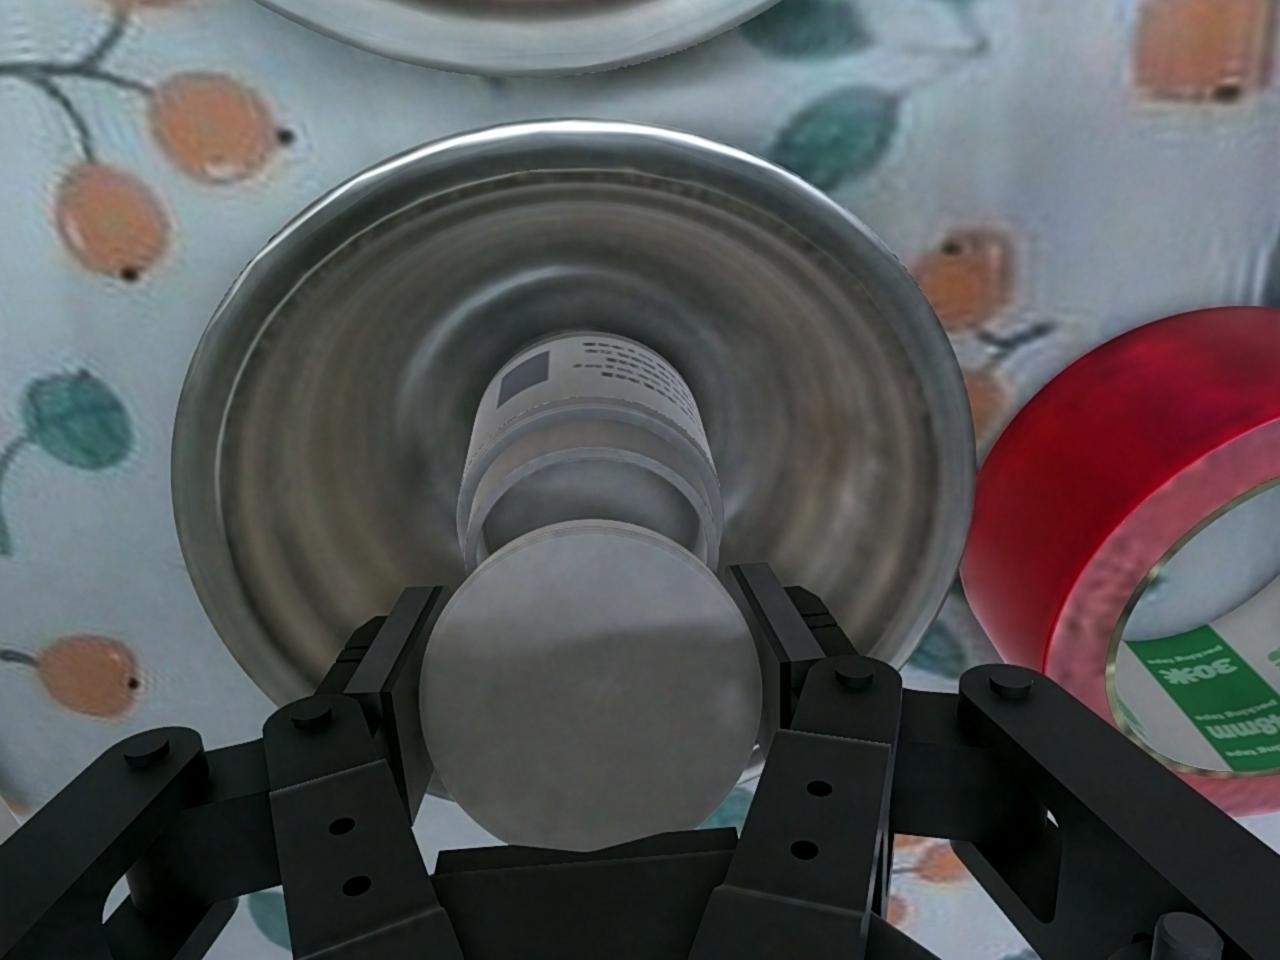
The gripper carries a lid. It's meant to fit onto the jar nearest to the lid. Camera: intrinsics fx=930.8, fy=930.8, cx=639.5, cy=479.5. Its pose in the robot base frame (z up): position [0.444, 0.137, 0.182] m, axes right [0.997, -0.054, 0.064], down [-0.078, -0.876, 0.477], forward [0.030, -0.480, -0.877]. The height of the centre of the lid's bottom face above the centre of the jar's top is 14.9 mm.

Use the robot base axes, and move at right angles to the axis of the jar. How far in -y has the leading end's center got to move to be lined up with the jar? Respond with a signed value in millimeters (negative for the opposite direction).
-12.3

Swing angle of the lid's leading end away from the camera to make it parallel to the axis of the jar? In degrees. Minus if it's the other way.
-25

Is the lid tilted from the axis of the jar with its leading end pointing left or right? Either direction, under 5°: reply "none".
none

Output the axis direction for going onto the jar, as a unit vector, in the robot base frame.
[0.00, 0.00, -1.00]

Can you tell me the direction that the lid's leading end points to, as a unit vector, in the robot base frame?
[0.00, -0.43, -0.90]

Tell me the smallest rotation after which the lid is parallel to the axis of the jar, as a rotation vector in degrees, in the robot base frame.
[25, 0, 0]

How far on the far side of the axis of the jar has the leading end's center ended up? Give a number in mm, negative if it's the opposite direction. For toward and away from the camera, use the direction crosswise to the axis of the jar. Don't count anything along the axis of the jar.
12.3

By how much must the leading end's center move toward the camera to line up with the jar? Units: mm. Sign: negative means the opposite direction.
12.3

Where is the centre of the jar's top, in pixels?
(592, 561)

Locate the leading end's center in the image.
(592, 676)

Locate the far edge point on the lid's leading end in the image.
(596, 831)

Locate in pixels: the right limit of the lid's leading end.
(750, 670)

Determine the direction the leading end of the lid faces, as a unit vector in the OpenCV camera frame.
[-0.04, -0.05, 1.00]

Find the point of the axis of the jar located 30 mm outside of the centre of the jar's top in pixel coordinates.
(597, 679)

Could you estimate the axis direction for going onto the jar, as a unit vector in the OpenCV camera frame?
[-0.06, -0.48, 0.88]

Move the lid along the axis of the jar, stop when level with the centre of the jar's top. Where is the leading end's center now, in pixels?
(591, 620)

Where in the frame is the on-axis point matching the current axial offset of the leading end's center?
(594, 614)
